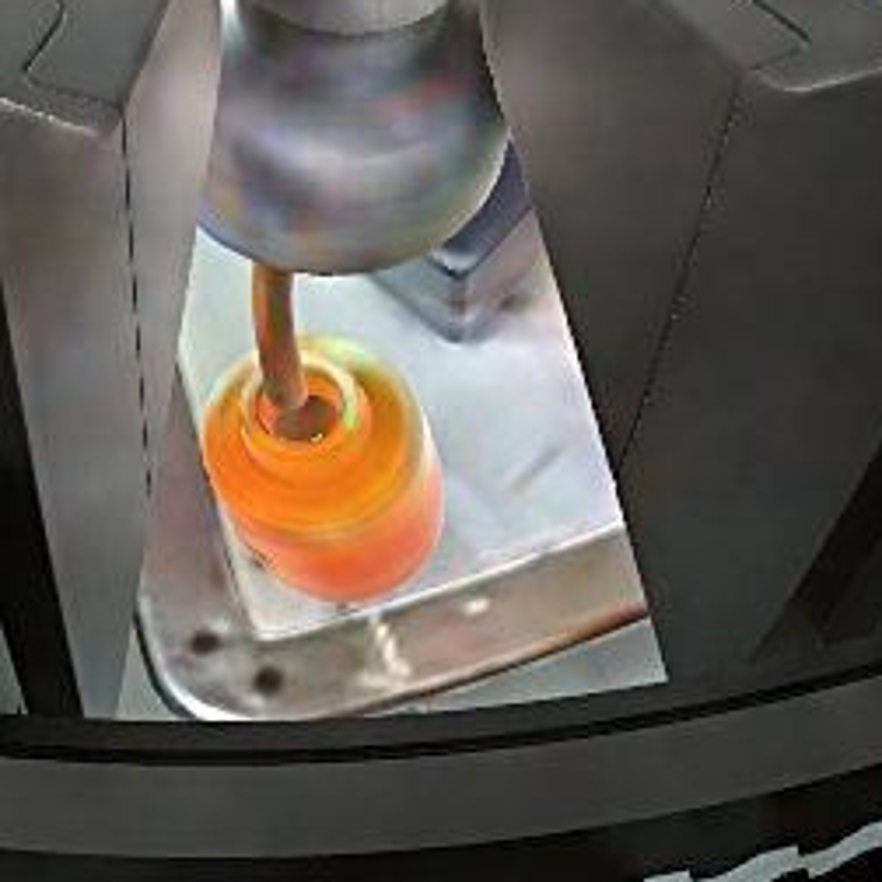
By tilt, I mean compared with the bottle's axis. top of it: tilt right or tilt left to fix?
left
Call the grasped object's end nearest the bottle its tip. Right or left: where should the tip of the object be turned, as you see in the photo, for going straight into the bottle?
right
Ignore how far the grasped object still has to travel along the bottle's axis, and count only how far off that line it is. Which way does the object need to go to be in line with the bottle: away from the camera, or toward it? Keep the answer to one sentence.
It needs to go away from the camera.
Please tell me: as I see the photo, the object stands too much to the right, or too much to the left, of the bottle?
Too much to the left
